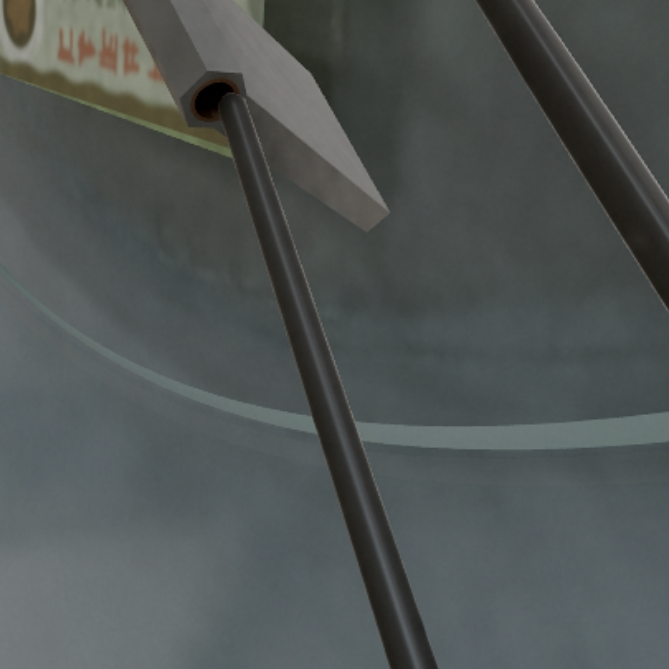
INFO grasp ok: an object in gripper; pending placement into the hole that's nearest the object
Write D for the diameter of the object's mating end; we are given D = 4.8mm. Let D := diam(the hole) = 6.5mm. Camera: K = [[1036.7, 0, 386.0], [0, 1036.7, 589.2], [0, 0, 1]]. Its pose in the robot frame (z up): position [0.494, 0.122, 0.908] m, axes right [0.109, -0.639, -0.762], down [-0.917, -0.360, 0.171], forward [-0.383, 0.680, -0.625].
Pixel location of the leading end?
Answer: (230, 100)

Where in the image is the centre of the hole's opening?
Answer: (214, 100)

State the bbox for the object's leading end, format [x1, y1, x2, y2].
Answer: [216, 89, 244, 112]

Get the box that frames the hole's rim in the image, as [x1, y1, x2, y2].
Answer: [194, 82, 234, 118]

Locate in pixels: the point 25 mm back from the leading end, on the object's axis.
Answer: (273, 233)

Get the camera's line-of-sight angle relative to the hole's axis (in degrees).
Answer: 47

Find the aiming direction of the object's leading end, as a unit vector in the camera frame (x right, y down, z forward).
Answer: [-0.29, -0.91, 0.30]

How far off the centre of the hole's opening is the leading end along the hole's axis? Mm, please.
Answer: 1.1 mm

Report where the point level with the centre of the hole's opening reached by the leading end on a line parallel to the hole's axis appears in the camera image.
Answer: (227, 95)

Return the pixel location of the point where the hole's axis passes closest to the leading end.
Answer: (217, 105)

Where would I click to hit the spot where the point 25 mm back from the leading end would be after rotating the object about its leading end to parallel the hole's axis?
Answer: (296, 225)

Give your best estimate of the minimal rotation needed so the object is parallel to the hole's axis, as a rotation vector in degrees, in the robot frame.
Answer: [5, -4, 5]

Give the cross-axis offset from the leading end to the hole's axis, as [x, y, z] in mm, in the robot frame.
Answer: [-0.9, 0.7, 1.7]

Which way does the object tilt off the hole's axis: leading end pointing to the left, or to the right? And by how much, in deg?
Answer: 8 degrees right

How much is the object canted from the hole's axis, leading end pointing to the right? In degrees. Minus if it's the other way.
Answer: 8

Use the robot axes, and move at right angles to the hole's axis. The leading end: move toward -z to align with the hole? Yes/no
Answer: No

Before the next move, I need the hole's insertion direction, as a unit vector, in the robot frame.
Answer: [0.63, 0.78, 0.00]
